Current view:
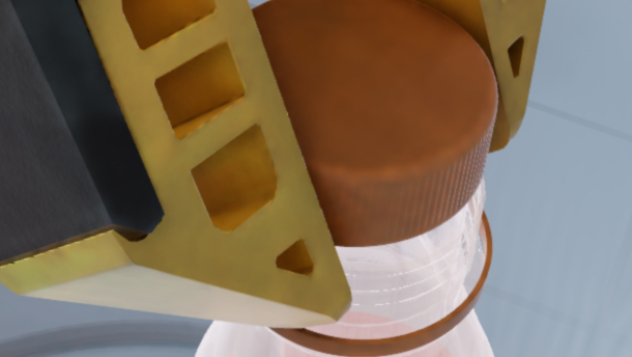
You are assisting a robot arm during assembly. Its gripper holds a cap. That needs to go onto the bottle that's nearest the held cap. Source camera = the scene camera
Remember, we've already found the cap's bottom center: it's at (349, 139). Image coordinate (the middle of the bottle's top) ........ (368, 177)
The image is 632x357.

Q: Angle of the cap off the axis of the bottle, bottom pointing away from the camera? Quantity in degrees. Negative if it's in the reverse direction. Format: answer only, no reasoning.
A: 1

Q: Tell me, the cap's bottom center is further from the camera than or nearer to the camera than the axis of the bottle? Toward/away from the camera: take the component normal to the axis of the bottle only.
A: further

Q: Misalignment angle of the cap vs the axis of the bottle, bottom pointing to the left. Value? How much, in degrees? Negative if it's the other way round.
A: 1

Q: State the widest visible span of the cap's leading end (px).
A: 281 px

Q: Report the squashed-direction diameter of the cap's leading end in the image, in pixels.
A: 197 px

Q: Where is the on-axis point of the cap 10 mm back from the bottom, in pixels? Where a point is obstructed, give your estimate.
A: (355, 88)

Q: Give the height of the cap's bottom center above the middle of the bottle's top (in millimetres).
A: 3.4 mm

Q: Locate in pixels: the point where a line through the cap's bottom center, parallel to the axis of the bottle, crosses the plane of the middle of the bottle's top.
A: (348, 155)

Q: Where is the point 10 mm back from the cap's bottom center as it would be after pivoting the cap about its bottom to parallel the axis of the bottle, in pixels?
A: (353, 87)

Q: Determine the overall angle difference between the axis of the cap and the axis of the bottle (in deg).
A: 2 degrees
